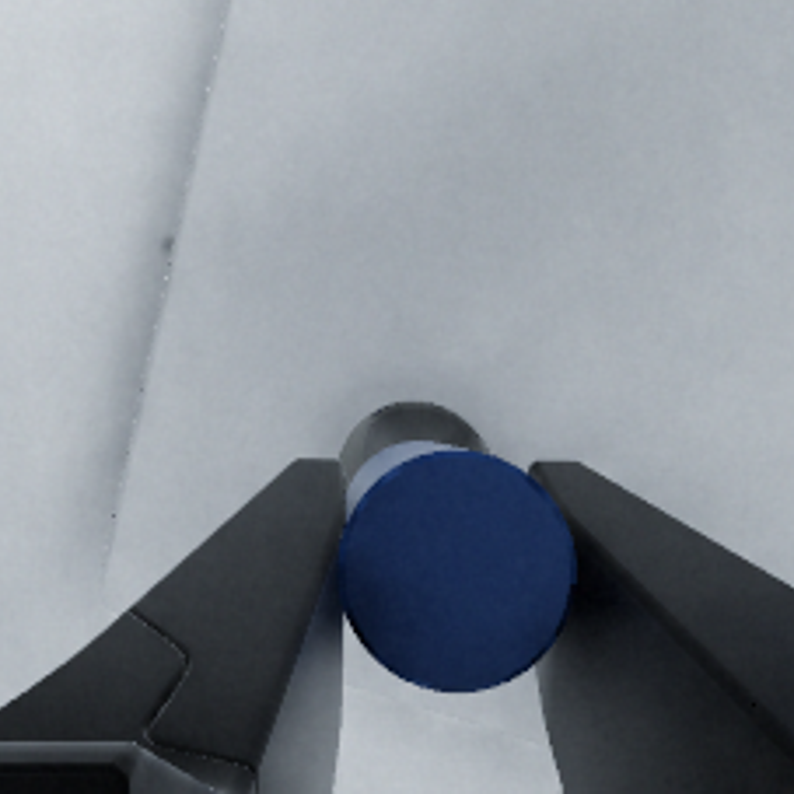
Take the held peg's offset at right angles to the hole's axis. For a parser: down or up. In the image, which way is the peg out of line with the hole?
down
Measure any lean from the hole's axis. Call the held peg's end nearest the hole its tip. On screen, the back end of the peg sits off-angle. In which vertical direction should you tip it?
Down
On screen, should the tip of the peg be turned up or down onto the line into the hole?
up
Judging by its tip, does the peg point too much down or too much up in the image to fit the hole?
down
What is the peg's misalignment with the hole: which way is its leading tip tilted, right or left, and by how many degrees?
Left, 12 degrees
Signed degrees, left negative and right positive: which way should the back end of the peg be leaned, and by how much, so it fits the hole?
-12°
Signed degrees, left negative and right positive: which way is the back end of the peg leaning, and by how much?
+12°
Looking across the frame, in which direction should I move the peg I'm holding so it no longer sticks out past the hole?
To the left.
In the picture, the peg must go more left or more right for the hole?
More left
